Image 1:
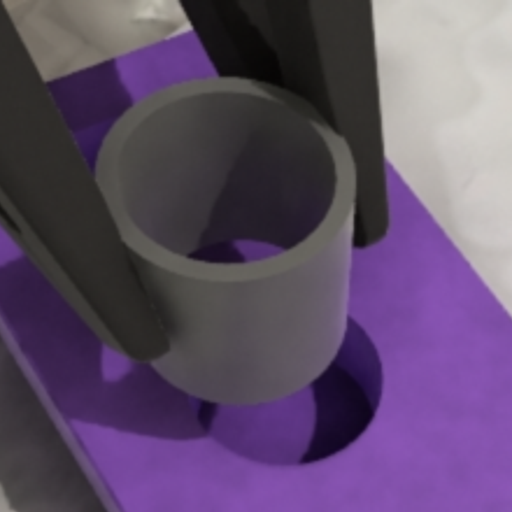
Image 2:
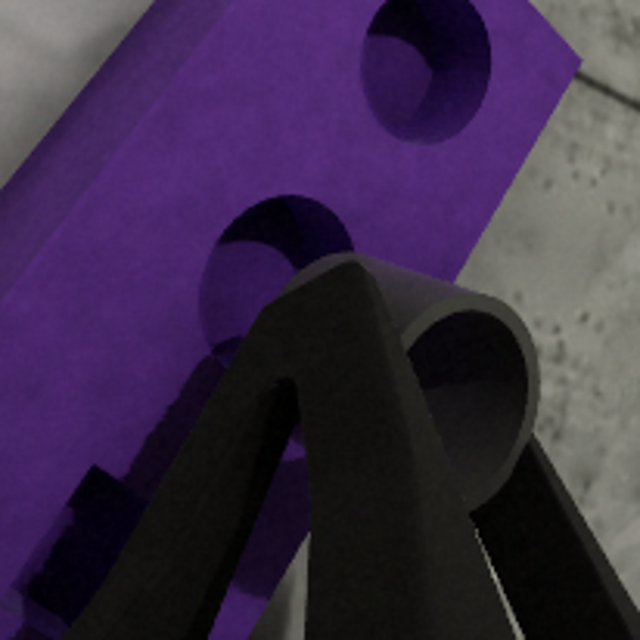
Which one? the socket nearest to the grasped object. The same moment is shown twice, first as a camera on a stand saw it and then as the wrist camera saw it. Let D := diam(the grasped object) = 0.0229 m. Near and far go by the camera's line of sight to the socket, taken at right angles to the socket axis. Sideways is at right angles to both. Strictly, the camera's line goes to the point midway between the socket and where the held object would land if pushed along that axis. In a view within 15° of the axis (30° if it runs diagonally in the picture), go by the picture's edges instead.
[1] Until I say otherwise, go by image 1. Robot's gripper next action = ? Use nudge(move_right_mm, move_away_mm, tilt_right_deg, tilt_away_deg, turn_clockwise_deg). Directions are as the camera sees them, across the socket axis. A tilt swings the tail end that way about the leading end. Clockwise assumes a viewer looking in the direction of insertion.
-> nudge(4.7, -1.3, 1, 0, 0)
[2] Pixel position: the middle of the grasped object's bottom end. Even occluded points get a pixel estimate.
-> (242, 312)
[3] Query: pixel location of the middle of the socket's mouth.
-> (286, 376)
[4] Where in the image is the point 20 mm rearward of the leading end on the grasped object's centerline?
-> (231, 201)
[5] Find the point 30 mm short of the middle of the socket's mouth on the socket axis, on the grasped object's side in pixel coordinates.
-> (285, 231)
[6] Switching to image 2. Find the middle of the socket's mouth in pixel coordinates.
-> (281, 287)
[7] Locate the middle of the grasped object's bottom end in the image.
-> (337, 348)
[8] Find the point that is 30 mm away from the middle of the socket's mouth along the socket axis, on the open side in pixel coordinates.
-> (416, 340)
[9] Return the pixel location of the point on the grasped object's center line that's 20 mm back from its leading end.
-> (437, 393)
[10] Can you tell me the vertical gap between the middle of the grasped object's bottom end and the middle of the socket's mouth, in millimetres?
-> 13 mm
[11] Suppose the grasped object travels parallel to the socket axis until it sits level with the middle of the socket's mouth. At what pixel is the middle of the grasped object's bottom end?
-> (284, 324)
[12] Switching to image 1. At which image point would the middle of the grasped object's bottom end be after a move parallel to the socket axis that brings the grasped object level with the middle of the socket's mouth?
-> (247, 368)
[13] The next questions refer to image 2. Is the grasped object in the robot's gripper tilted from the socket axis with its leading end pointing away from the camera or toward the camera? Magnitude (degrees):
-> Toward, 1 degree
